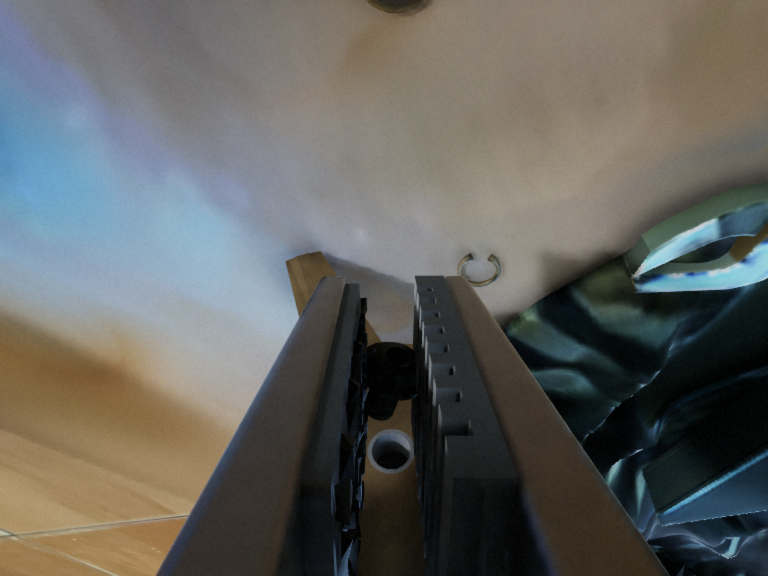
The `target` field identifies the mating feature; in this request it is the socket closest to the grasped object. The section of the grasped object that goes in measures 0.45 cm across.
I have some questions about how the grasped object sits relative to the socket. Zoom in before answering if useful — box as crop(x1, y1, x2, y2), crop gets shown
crop(250, 260, 490, 500)
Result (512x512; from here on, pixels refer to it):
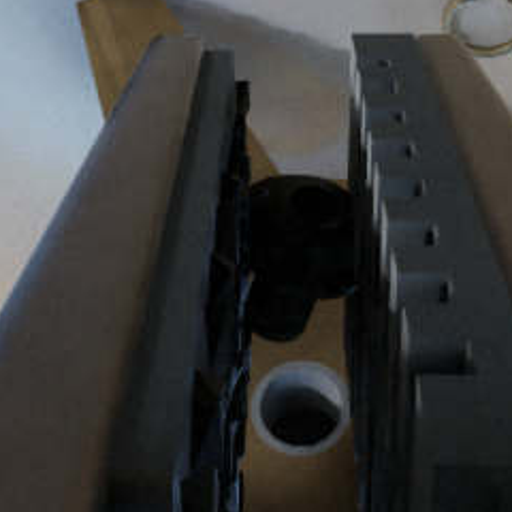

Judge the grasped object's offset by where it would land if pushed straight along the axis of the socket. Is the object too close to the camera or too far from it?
Too close

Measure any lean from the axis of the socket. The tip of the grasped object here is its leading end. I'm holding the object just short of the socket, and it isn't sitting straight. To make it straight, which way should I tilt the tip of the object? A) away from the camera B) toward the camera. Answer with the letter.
A

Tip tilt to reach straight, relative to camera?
4.6° away from the camera.
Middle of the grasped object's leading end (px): (273, 318)
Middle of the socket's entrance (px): (301, 406)
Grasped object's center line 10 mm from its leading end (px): (311, 221)
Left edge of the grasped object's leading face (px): (241, 316)
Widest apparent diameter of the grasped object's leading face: 66 px
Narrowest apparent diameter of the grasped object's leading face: 51 px
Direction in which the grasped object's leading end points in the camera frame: [-0.25, 0.78, 0.58]
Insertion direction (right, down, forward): [0.06, 0.73, 0.68]
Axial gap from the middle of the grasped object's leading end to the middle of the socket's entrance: 16 mm
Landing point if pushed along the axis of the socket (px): (286, 427)
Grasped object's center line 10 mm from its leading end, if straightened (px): (262, 231)
